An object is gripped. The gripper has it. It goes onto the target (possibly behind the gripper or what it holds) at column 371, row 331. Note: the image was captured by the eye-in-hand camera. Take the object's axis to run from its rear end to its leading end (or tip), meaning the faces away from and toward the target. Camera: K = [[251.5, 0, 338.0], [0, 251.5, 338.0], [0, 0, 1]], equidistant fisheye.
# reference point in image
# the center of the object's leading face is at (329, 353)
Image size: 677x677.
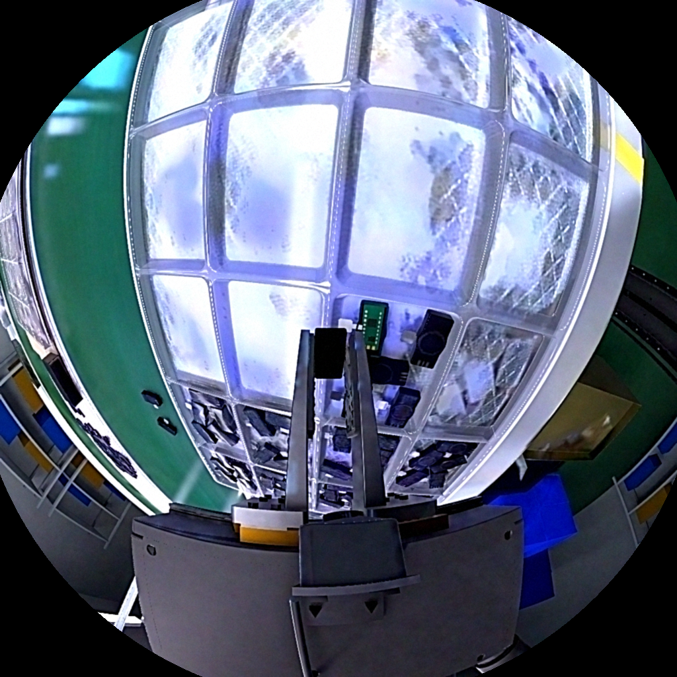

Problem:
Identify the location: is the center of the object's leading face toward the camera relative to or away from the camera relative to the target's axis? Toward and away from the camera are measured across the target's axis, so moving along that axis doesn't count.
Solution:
away
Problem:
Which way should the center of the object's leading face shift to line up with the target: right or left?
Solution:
right
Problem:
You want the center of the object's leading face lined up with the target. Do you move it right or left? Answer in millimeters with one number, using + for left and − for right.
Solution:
-18.8
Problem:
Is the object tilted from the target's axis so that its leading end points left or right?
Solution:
left
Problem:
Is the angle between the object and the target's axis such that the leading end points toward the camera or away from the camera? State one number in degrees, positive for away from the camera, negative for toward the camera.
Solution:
-6
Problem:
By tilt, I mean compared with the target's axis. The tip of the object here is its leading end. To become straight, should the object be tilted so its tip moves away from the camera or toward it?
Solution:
It should be tilted so its tip moves away from the camera.
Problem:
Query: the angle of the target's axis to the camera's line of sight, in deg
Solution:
29
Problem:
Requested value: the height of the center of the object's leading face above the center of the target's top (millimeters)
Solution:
17.1
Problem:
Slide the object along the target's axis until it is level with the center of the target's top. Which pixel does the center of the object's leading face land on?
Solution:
(335, 337)
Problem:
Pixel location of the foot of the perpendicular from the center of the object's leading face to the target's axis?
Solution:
(369, 348)
